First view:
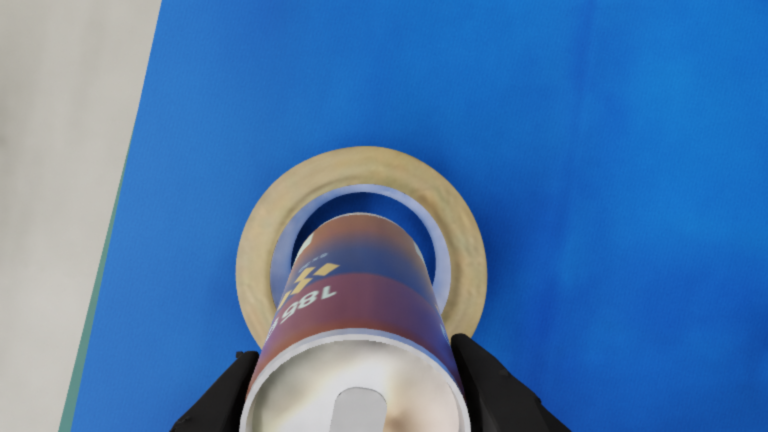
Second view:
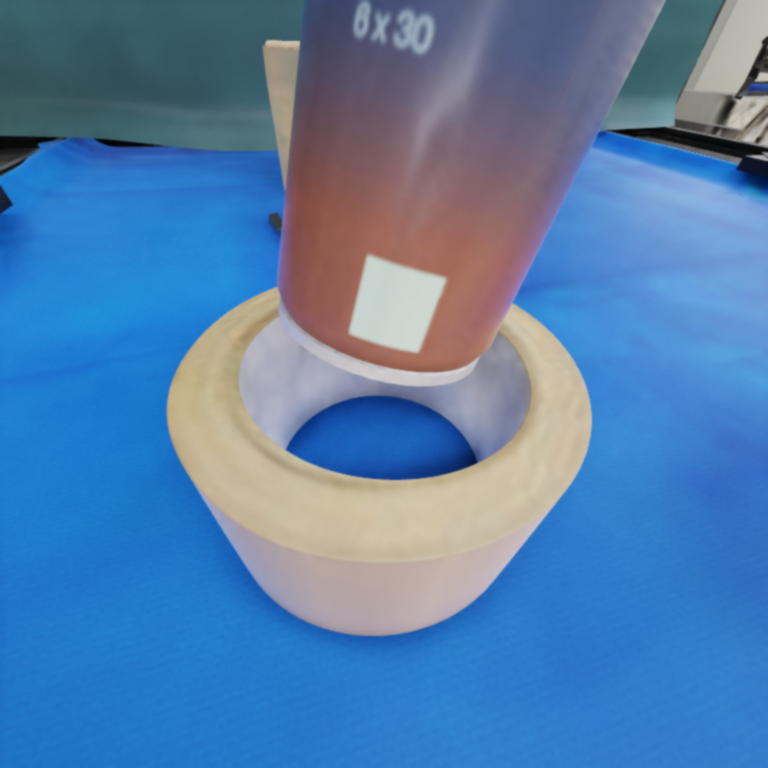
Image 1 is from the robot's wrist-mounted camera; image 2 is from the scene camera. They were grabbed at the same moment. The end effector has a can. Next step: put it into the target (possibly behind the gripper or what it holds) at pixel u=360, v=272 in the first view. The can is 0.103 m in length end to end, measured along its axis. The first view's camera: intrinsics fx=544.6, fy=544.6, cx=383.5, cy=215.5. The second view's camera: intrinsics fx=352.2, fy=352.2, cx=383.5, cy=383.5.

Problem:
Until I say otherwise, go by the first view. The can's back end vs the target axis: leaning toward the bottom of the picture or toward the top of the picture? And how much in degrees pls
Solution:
down, 16°
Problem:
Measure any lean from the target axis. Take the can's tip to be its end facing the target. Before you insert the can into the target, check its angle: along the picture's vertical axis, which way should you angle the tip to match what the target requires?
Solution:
Down
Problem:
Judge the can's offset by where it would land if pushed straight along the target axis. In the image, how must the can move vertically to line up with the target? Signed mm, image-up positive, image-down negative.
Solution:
-1.0 mm
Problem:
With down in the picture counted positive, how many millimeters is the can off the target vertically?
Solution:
-1.0 mm
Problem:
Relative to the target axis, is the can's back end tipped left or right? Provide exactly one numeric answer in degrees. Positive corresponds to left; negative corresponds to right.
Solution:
-1
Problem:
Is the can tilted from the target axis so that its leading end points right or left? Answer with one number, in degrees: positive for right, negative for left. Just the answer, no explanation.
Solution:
-1
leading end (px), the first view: (360, 272)
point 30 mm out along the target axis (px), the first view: (358, 279)
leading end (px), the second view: (382, 324)
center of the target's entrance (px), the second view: (384, 359)
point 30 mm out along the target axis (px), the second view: (389, 251)
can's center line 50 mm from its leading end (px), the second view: (457, 67)
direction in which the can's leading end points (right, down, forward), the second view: [-0.26, 0.79, 0.55]
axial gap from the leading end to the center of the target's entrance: 11.5 mm
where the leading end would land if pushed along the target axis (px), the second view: (381, 359)
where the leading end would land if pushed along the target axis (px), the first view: (360, 270)
